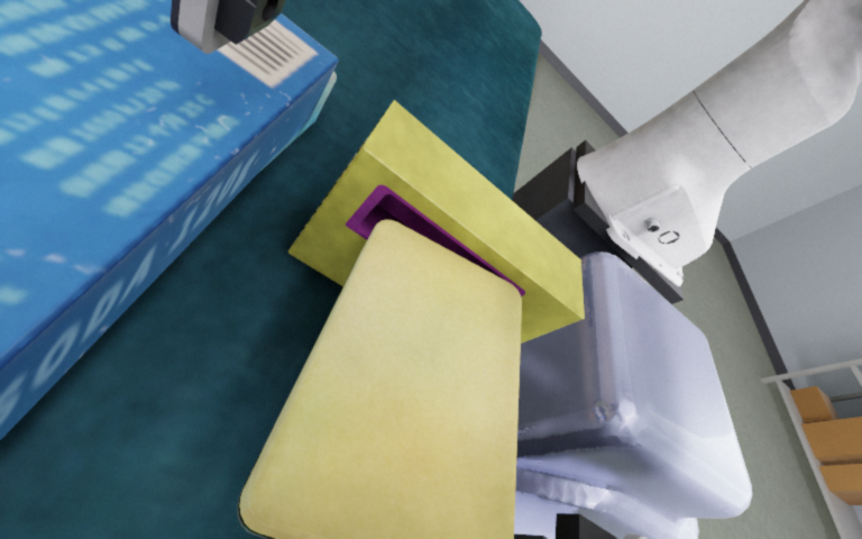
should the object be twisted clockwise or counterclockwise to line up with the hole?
clockwise
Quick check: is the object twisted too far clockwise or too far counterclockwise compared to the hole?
counterclockwise
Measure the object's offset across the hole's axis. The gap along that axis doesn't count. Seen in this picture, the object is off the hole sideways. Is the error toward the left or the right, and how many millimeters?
Toward the right, 3.1 mm
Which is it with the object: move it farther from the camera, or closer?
Move it closer to the camera, 2.9 mm.
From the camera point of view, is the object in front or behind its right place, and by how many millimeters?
Behind, 2.9 mm
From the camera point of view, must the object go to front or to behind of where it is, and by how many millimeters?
To front, 2.9 mm
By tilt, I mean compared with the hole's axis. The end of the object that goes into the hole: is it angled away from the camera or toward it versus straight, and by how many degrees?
Away from the camera, 3°
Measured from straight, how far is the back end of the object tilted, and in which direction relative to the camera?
3°, toward the camera
